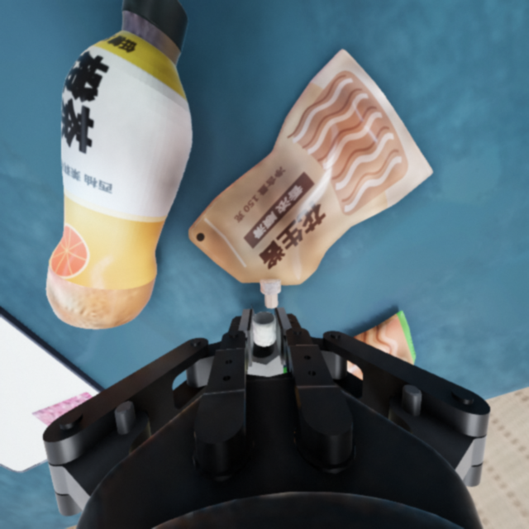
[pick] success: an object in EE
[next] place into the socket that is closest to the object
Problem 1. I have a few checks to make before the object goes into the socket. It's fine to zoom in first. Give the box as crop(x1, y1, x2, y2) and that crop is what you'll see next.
crop(220, 290, 320, 390)
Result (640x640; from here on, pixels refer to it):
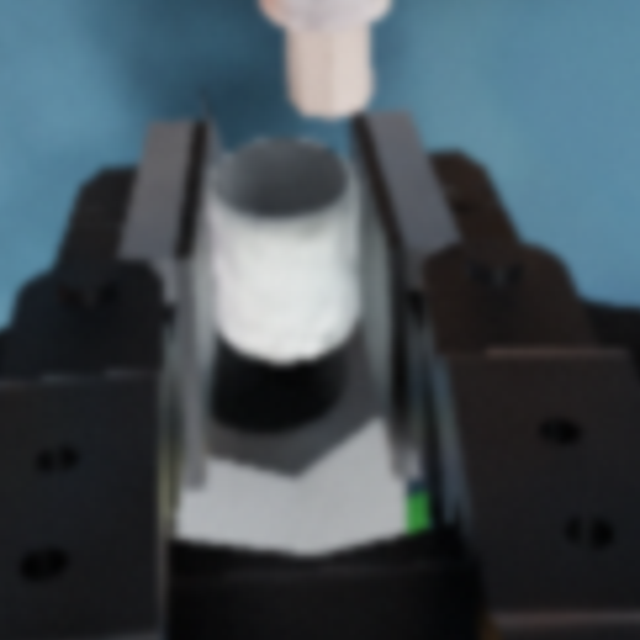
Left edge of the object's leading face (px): [214, 319]
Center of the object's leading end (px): [287, 314]
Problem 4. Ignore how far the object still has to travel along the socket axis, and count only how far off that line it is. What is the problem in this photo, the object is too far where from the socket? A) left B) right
B
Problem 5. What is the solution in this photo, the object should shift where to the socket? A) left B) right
A
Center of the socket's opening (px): [269, 370]
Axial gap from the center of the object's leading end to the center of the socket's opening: 9.7 mm
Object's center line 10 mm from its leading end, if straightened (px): [283, 242]
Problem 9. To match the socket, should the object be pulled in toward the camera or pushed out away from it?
Pushed out
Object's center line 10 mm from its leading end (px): [284, 244]
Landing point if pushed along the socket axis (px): [290, 380]
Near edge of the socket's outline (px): [272, 434]
